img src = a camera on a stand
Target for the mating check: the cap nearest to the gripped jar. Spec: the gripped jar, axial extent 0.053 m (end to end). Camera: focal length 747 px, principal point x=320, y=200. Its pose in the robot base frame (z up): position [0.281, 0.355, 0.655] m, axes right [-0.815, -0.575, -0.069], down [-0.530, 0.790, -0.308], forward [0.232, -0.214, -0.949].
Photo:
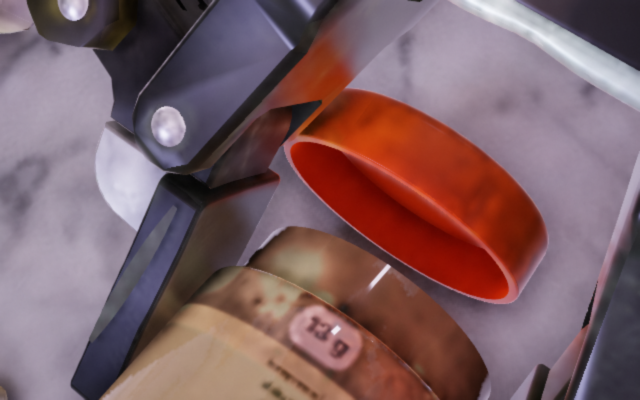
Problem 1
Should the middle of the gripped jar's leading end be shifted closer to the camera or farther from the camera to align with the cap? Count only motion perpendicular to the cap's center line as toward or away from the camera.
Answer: Farther
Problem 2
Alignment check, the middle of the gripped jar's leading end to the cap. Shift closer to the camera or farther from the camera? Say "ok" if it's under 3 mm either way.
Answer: ok
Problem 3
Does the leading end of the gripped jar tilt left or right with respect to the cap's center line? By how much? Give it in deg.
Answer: Right, 3°
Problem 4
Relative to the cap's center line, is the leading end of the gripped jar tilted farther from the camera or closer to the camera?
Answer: Farther
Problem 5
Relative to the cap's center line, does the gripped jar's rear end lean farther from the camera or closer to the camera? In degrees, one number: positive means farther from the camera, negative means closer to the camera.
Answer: -13
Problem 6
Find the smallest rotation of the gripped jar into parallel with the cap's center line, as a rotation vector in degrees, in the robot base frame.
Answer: [-14, 0, 1]
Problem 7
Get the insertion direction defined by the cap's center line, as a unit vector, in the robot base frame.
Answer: [0.00, -1.00, -0.01]
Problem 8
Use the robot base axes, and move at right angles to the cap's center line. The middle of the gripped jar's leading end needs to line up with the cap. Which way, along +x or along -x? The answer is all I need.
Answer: +x
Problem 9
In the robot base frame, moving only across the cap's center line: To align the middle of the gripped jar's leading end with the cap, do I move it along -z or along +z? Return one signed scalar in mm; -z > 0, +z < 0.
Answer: +1
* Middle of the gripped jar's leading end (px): x=371, y=321
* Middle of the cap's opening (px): x=394, y=223
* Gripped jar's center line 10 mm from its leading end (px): x=332, y=373
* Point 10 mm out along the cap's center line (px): x=358, y=275
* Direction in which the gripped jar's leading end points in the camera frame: [0.59, -0.68, 0.43]
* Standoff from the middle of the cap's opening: 15 mm
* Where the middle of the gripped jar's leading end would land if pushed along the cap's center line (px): x=425, y=241
